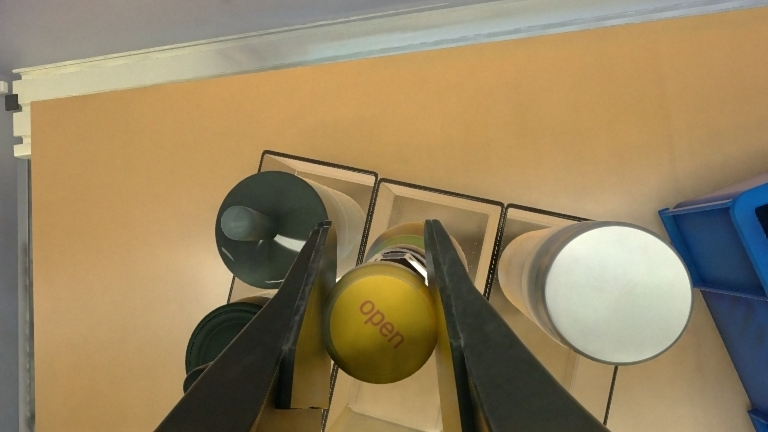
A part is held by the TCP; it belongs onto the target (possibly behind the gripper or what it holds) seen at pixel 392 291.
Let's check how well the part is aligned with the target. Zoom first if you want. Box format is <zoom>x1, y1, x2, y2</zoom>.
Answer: <zoom>270, 240, 460, 430</zoom>
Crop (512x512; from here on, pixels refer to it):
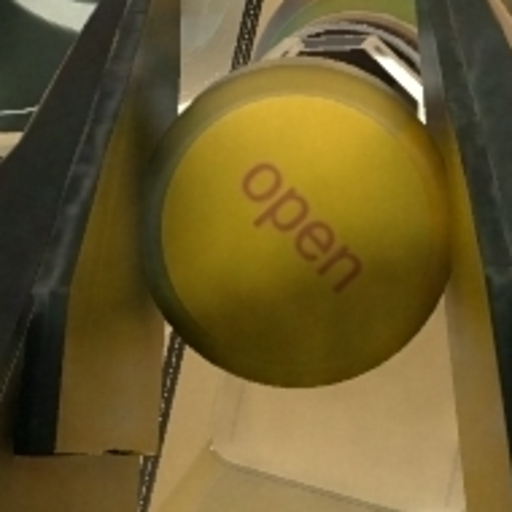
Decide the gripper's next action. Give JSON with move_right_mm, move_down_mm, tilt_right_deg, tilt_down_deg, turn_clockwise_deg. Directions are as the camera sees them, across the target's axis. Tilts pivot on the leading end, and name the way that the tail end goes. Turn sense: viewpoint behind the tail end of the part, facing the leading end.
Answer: {"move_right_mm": 1.7, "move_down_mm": -5.6, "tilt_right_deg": -7, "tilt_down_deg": -3, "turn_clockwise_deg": 0}
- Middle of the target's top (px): x=330, y=140
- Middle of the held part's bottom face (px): x=298, y=204
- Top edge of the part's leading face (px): x=298, y=55
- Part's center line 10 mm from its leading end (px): x=296, y=223
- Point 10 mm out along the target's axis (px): x=319, y=148
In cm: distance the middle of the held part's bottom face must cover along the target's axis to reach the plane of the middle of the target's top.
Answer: Hard to tell from nearly end-on: roughly 1.20 to 2.80 cm. A side view would settle it.
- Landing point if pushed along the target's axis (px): x=316, y=185
